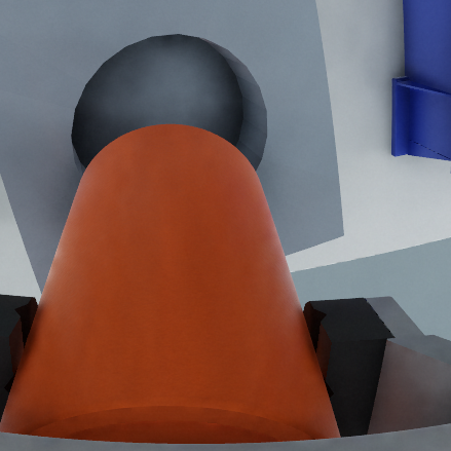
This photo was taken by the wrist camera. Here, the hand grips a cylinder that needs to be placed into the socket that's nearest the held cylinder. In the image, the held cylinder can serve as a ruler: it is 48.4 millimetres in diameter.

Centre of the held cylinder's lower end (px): [170, 212]
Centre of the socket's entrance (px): [173, 135]
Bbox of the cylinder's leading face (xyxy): [76, 123, 264, 288]
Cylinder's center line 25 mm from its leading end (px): [169, 266]
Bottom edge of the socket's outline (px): [172, 228]
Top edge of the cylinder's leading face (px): [170, 122]
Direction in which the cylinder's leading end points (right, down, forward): [0.02, -0.34, 0.94]
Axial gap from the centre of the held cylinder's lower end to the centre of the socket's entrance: 8.3 mm
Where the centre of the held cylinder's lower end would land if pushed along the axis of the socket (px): [163, 200]
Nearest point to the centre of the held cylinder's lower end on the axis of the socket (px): [180, 144]
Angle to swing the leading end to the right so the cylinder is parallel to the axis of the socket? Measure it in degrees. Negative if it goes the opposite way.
-12.0
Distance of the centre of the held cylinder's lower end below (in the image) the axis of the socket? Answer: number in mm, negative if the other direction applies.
18.0
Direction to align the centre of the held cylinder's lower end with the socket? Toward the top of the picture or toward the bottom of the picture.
Up
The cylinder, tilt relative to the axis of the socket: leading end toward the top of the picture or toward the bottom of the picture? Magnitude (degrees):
5.0° up
